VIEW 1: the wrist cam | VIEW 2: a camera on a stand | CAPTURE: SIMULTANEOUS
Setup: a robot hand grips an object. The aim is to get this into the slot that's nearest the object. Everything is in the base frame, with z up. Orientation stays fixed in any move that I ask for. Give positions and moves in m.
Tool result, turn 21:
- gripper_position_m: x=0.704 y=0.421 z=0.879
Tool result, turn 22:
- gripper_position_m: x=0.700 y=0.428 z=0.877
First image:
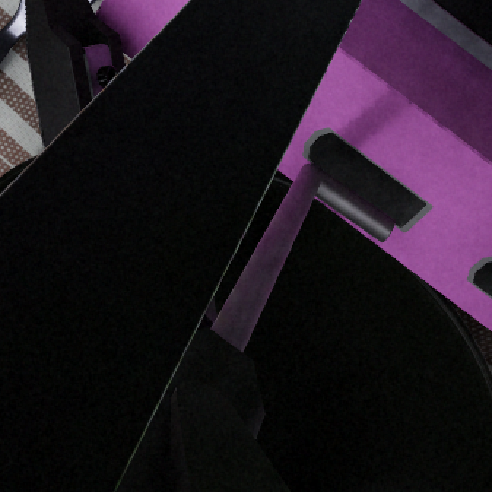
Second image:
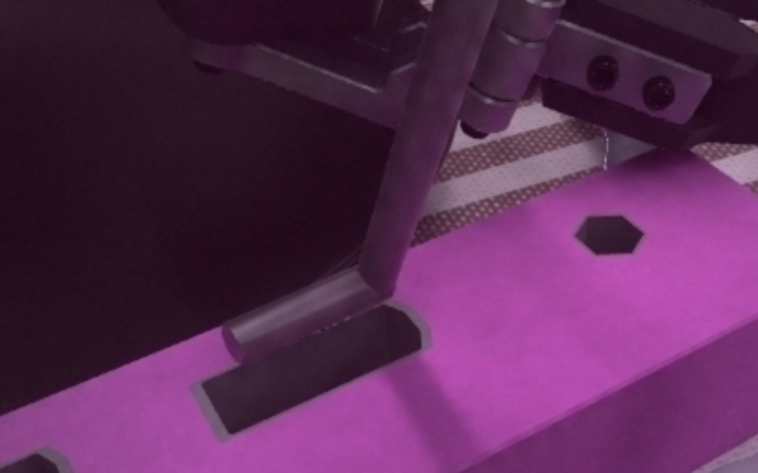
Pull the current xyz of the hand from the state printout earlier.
x=0.700 y=0.428 z=0.877
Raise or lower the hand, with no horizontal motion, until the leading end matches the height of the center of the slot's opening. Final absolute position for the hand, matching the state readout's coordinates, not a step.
x=0.700 y=0.428 z=0.872
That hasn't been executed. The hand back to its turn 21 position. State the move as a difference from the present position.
x=0.004 y=-0.007 z=0.002
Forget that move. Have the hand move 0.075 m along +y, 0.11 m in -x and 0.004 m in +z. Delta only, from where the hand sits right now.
x=-0.110 y=0.075 z=0.004
